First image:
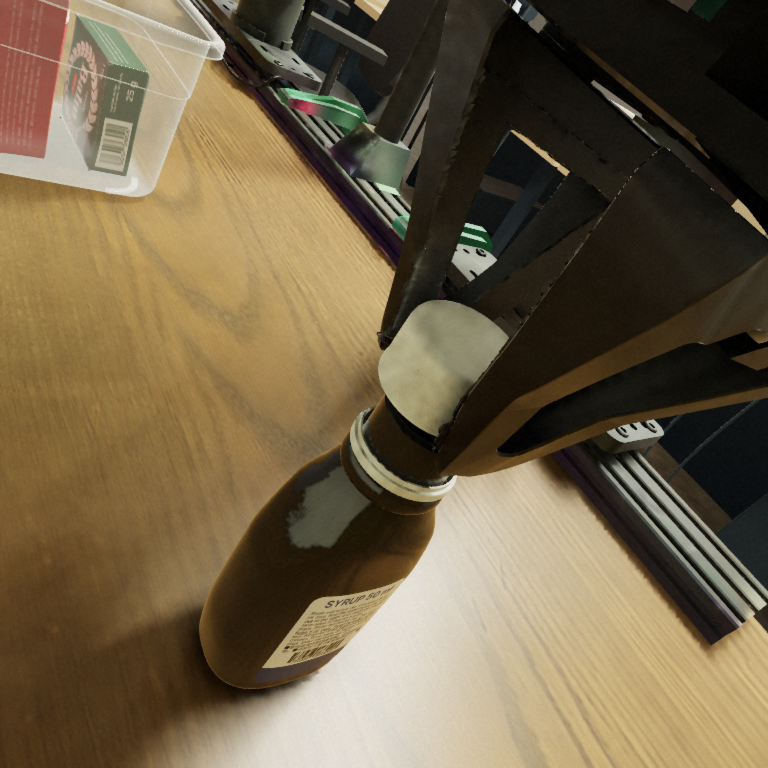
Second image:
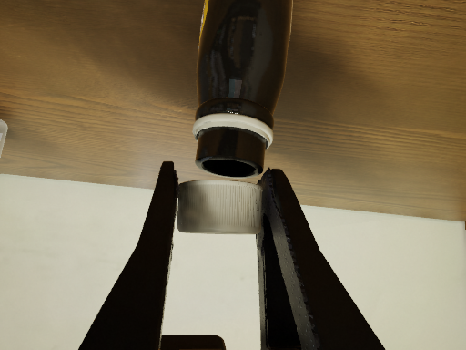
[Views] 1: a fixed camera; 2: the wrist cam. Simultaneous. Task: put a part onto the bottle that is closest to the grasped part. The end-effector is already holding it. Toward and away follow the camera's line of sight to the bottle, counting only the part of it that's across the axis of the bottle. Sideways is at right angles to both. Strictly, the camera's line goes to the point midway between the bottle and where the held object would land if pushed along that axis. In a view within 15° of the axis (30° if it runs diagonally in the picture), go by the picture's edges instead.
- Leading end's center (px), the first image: (435, 390)
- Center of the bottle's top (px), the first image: (431, 415)
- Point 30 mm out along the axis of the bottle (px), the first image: (503, 319)
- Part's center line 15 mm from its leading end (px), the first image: (469, 345)
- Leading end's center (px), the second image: (220, 186)
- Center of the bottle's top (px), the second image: (228, 168)
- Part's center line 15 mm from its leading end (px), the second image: (219, 230)
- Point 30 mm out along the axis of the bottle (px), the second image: (219, 255)
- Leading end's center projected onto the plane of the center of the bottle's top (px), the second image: (222, 169)
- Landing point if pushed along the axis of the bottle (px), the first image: (421, 409)

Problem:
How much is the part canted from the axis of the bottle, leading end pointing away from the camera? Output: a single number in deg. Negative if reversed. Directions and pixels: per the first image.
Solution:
7

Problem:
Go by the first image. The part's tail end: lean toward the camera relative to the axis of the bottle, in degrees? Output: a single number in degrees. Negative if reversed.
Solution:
7

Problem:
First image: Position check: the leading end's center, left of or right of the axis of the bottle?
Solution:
Left

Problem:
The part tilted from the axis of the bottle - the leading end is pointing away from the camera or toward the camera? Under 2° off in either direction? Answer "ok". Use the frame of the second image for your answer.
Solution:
Toward

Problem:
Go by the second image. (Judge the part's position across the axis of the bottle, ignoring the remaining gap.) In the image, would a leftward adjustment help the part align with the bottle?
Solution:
No

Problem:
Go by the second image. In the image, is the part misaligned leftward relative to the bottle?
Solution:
Yes
